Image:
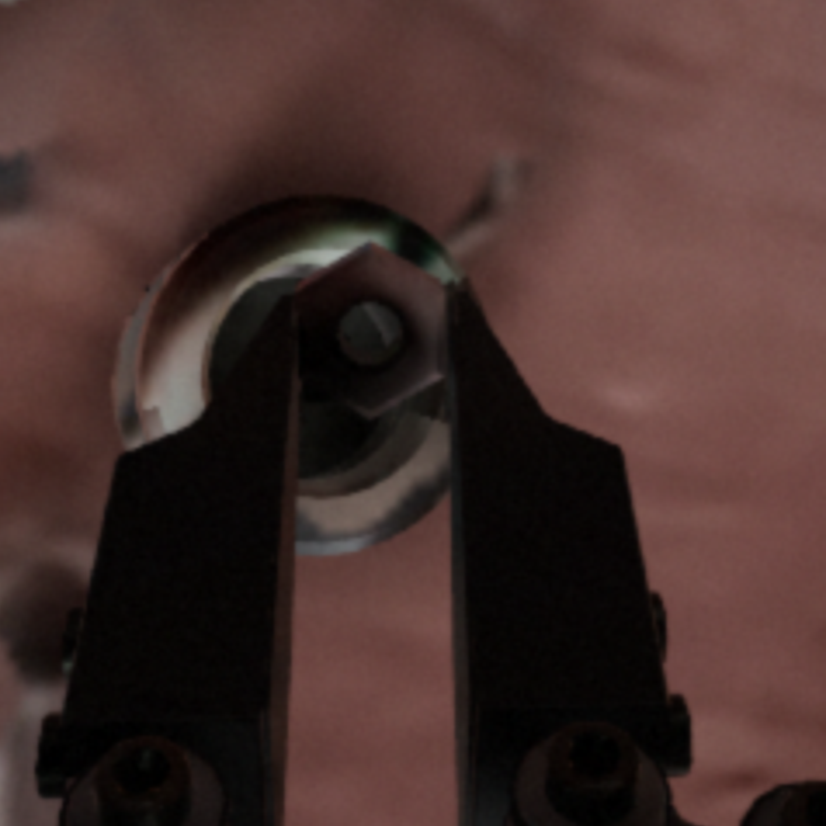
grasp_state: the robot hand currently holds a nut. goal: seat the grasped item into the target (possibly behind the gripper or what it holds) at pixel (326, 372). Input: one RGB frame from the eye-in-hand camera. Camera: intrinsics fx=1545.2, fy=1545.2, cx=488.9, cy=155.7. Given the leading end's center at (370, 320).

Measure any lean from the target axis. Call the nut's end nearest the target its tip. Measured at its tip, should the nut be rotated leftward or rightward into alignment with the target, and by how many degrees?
Leftward, 12°
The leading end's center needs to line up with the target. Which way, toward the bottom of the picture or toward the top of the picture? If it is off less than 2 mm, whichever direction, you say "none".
down
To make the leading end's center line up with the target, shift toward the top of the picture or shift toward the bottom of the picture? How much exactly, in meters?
down, 0.0053 m
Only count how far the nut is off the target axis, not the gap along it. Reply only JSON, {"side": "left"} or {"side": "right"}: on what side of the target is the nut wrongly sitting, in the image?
{"side": "right"}
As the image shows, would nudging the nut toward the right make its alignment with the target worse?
Yes
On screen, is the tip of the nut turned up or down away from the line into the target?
up
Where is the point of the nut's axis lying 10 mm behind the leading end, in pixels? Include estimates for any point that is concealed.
(370, 335)
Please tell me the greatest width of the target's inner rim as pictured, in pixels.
245 px
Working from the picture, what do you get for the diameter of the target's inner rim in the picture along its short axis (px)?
235 px
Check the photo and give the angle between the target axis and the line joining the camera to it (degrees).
11 degrees
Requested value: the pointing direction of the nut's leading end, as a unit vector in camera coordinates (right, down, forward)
[-0.07, -0.03, 1.00]
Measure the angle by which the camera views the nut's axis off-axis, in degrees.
8 degrees
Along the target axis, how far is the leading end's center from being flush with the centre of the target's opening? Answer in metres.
Hard to tell from nearly end-on: roughly 0.0080 to 0.0260 m. A side view would help.
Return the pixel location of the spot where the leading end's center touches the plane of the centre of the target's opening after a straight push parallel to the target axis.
(348, 322)
